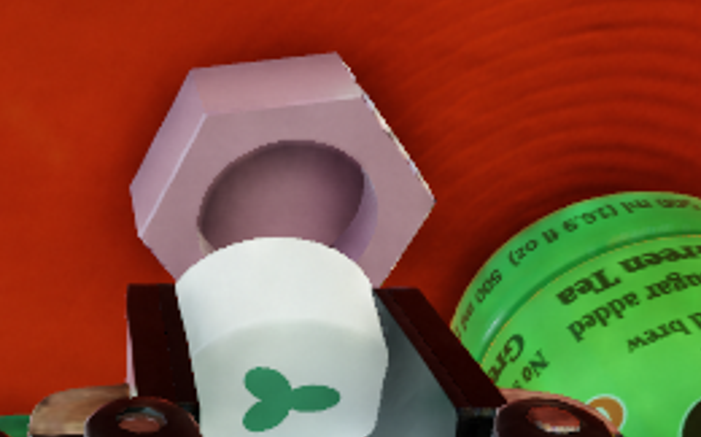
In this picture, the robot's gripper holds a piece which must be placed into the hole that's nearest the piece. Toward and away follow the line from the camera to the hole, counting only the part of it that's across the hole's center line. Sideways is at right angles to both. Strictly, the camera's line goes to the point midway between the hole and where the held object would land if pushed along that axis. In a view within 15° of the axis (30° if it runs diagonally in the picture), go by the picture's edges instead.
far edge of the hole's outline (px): (311, 290)
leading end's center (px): (267, 313)
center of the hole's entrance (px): (287, 220)
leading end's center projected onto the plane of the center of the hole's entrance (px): (225, 180)
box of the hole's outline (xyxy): [197, 140, 378, 295]
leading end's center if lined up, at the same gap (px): (340, 357)
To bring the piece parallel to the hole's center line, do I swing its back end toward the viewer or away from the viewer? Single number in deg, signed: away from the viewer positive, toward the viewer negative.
-8
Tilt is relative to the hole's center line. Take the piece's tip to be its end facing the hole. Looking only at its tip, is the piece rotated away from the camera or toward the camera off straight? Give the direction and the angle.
Toward the camera, 8°
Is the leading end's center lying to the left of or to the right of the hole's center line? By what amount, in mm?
left, 7.9 mm
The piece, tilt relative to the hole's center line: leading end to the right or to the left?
right
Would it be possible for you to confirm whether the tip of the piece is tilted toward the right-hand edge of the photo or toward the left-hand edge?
It is tilted toward the right-hand edge.
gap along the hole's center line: 39.5 mm
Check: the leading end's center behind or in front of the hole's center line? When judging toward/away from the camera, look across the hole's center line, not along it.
in front
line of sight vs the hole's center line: 33 degrees
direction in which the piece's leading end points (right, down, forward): [0.01, -0.60, 0.80]
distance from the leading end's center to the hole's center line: 14.2 mm
